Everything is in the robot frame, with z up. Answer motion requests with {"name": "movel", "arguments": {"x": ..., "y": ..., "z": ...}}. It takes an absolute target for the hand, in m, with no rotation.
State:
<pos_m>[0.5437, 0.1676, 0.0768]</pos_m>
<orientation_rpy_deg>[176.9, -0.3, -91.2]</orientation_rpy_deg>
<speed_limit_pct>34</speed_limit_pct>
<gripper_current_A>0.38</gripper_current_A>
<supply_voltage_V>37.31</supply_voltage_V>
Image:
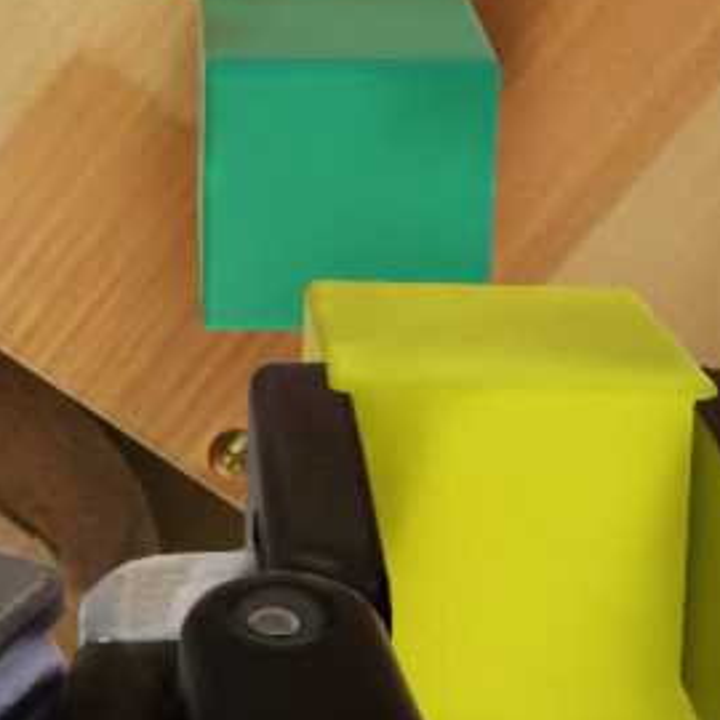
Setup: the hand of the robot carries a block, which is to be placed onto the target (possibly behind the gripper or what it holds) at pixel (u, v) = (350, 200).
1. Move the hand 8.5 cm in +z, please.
{"name": "movel", "arguments": {"x": 0.5437, "y": 0.1676, "z": 0.1618}}
